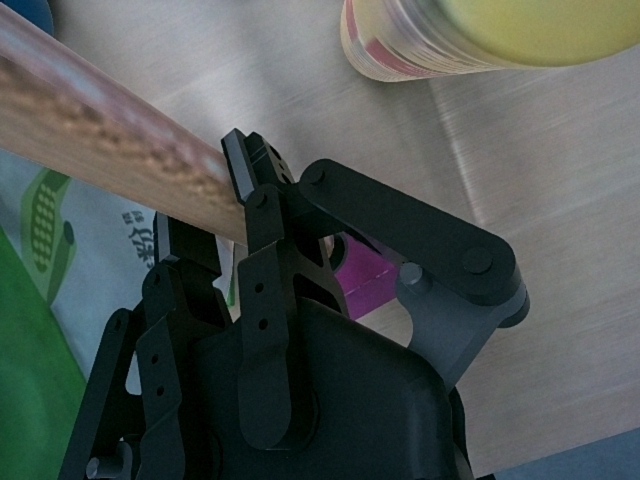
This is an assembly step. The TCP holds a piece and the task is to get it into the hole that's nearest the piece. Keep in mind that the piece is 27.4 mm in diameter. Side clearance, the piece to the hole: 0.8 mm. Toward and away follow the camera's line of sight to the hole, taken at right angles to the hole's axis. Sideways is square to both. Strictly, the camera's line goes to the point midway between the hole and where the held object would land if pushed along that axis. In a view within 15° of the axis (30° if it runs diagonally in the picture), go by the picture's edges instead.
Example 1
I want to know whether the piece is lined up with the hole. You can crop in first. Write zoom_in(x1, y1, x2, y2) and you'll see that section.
zoom_in(180, 130, 390, 340)
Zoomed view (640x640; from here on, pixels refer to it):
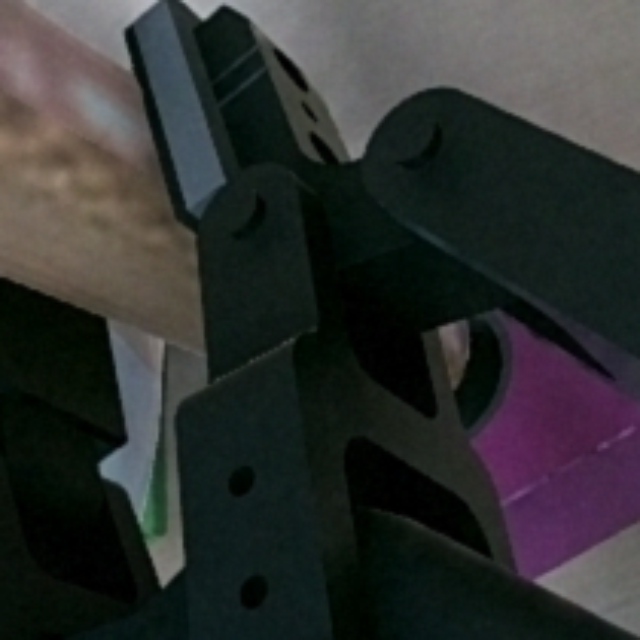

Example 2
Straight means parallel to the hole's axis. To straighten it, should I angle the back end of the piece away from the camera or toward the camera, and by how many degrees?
Away from the camera, 9 degrees

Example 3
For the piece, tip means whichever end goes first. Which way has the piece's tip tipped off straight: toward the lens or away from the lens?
Away from the lens, by 9°.

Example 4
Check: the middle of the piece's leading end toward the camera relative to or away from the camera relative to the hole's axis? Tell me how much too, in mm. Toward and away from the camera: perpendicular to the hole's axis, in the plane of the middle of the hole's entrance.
0.5 mm away

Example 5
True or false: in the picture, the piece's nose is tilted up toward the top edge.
True
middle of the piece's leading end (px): (401, 351)
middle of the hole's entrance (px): (429, 376)
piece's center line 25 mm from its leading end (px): (328, 312)
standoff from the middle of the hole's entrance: 9.8 mm
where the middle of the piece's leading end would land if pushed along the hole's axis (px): (427, 374)
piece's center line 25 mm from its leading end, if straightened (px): (327, 285)
